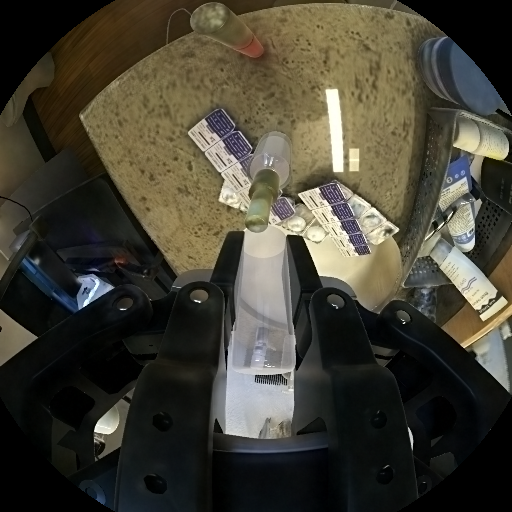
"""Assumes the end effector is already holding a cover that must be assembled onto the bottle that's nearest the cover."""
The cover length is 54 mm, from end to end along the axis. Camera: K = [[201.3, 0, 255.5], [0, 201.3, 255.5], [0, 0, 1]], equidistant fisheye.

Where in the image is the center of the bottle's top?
(255,225)
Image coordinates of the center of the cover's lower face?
(263,242)
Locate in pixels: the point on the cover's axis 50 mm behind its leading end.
(263,358)
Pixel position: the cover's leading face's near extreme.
(267,224)
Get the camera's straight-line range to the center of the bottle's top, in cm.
10.2 cm
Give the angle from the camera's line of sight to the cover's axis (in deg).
45.4°
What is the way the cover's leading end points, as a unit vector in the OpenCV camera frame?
[0.02, -0.76, 0.65]
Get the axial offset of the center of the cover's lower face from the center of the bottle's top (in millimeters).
14.0 mm
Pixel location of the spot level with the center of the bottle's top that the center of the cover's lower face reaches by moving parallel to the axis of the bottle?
(267,222)
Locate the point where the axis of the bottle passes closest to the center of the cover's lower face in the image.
(250,244)
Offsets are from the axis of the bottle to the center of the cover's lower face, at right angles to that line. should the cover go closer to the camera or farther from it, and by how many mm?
farther from the camera, 3.2 mm
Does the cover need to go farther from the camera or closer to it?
Farther from the camera, by 3.2 mm.
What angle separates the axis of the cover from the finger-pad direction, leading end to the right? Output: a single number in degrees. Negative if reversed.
-1.4
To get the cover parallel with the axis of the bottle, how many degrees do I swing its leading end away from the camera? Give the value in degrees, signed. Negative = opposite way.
-1.4
